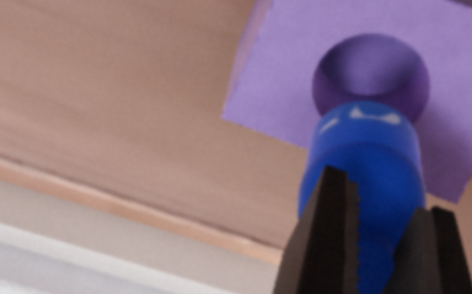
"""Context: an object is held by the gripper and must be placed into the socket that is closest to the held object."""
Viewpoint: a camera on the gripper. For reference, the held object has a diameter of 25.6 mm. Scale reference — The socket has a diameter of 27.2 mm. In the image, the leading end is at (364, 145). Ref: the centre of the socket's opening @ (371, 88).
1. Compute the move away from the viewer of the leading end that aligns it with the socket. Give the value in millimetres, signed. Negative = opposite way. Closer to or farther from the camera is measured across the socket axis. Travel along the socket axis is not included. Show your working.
Leading end at (364, 145), socket at (371, 88)
Gap along the axis ≈ 17.6 mm
Pushed straight in, it lands at (362, 109)
Its miss has a component of 20.6 px away from the viewer
Scale that way ≈ 3.91 px/mm
Offset = 20.6 / 3.91 = 5.3 mm
Final answer: -5.3
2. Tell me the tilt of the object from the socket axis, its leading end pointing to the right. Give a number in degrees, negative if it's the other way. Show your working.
Leading end at (364, 145)
30 mm back along its center line: (360, 234)
If it were straight, that would be at (367, 222)
The difference has a component of 7.0 px to the left
At about 5.27 px/mm, that's 7.0 / 5.27 = 1.3 mm
Its back end leans asin(1.3 / 30) = 2° that way, so its leading end points to the right
Final answer: 2
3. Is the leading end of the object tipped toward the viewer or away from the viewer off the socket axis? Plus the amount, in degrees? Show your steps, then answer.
If it were straight, the object would be seen about 29° from end-on
It's seen about 34° from end-on
Its back end leans 34 - 29 = 5° away from the viewer, so its leading end points toward the viewer
Final answer: Toward, 5°
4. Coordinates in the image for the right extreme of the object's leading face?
(418, 144)
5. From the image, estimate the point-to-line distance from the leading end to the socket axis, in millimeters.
5.7 mm
